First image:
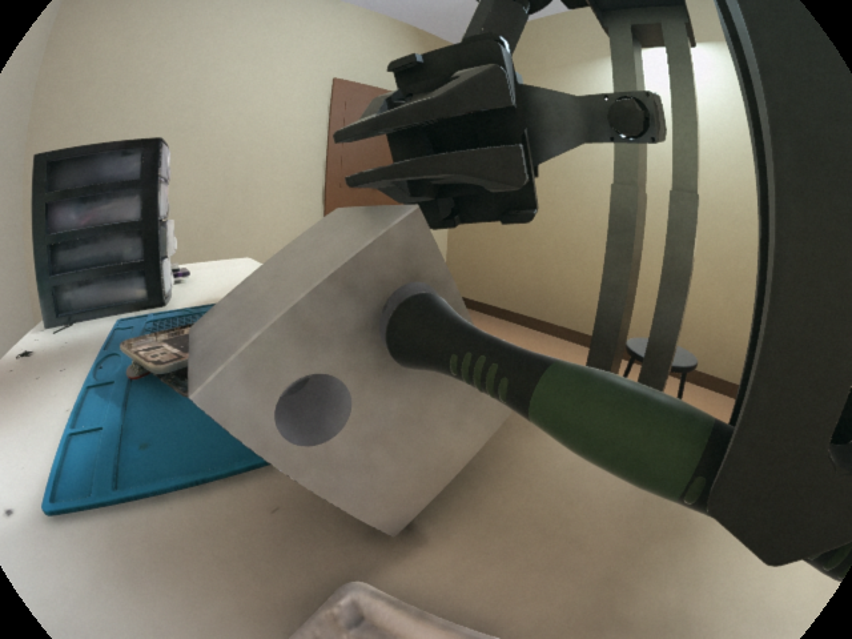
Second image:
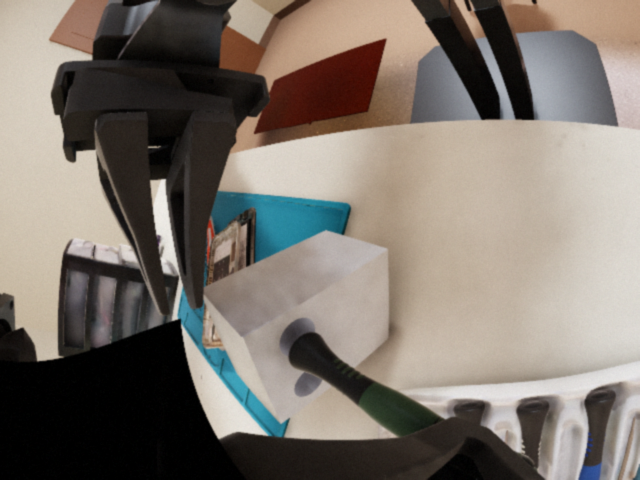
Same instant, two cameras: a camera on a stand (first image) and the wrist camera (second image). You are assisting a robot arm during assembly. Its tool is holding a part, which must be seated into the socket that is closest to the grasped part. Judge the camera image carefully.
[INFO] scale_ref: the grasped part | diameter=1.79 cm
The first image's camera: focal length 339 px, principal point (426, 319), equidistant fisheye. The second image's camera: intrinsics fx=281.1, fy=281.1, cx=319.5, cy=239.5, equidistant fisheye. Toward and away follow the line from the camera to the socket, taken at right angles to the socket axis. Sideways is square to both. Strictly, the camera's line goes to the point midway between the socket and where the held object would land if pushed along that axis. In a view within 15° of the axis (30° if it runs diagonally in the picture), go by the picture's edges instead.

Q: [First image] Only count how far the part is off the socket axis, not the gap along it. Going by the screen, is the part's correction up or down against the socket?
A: The correction is up on the screen.
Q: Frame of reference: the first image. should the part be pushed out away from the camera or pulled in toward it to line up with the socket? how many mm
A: pushed out away from the camera, 2 mm
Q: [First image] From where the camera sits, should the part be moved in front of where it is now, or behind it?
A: behind
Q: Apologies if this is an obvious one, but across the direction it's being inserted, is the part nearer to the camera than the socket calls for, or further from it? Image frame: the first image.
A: nearer
